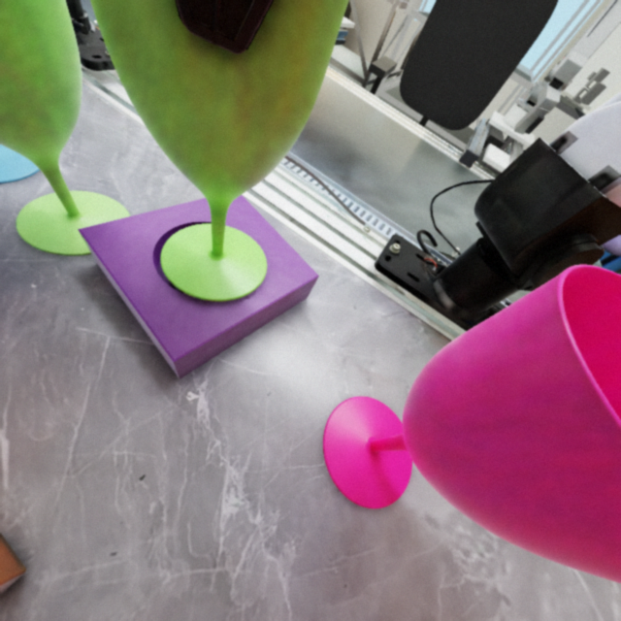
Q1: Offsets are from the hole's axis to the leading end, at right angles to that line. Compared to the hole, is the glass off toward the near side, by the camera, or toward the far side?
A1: Toward the near side, 4.6 mm.

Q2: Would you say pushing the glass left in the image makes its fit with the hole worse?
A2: No

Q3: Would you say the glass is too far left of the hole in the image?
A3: No
